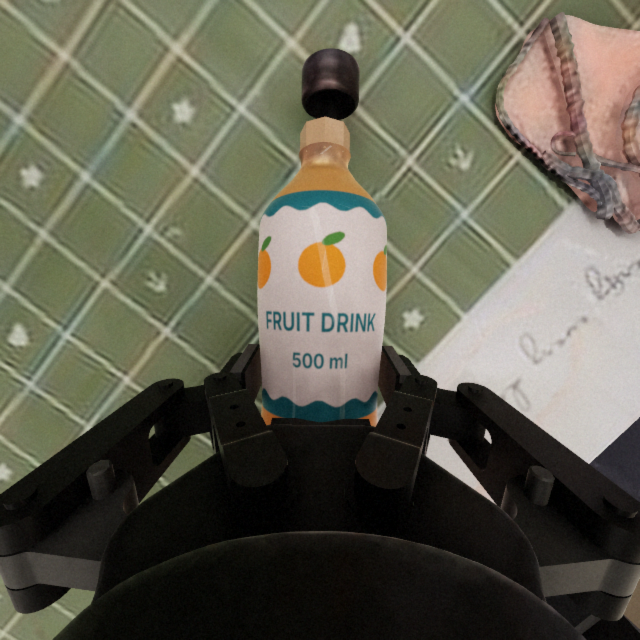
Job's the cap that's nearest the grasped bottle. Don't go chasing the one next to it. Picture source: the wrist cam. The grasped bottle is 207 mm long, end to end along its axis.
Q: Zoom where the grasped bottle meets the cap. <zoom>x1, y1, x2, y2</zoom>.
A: <zoom>220, 60, 500, 340</zoom>
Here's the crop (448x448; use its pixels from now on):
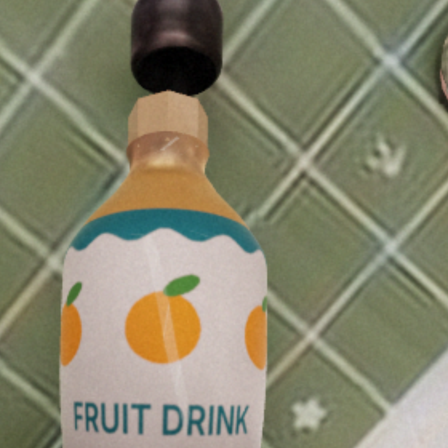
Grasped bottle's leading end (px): (168, 117)
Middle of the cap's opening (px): (176, 74)
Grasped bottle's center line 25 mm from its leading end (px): (166, 198)
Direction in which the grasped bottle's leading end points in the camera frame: [0.02, -1.00, -0.04]
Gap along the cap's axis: 17.2 mm
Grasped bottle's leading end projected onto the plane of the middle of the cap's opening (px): (169, 56)
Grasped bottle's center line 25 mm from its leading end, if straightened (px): (166, 201)
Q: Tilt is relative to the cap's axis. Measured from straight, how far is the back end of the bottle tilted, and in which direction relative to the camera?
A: 5.4°, toward the camera
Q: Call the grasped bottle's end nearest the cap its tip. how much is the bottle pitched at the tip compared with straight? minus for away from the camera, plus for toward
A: -5.4°
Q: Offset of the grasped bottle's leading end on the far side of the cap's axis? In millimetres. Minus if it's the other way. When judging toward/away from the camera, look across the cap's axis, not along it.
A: -8.7
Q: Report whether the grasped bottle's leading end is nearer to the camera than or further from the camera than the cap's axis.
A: Nearer
